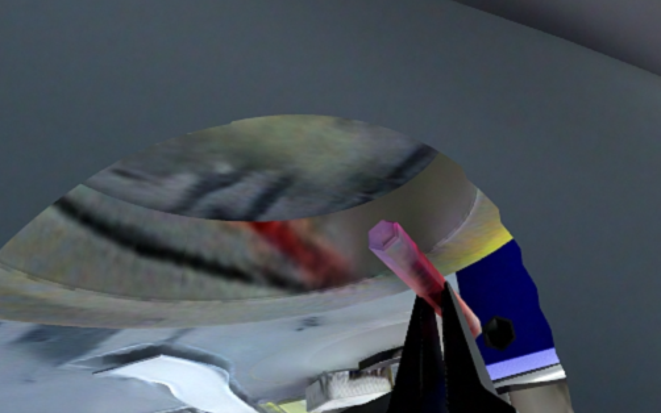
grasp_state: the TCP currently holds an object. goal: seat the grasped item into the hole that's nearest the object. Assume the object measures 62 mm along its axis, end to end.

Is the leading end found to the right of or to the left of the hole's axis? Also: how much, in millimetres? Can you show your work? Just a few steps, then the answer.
Leading end at (471, 329), hole at (498, 332)
Gap along the axis ≈ 5.8 mm
Pushed straight in, it lands at (473, 333)
Its miss has a component of 24.7 px to the left
Scale that way ≈ 3.24 px/mm
Offset = 24.7 / 3.24 = 7.6 mm
Final answer: 7.6 mm left

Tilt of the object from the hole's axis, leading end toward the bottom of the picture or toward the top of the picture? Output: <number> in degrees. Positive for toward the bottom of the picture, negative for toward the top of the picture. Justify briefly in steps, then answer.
Leading end at (471, 329)
50 mm back along its center line: (407, 260)
If it were straight, that would be at (441, 284)
The difference has a component of 26.4 px toward the top of the picture
At about 4.8 px/mm, that's 26.4 / 4.8 = 5.5 mm
Its rear end leans asin(5.5 / 50) = 6° that way, so its leading end points toward the bottom of the picture
Final answer: 6

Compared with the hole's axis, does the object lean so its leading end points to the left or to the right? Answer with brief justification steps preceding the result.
Leading end at (471, 329)
50 mm back along its center line: (407, 260)
If it were straight, that would be at (441, 284)
The difference has a component of 37.1 px to the left
At about 4.78 px/mm, that's 37.1 / 4.78 = 7.8 mm
Its rear end leans asin(7.8 / 50) = 9° that way, so its leading end points to the right
Final answer: Right

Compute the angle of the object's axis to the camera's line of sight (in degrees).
23

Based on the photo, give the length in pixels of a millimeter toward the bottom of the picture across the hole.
3.4
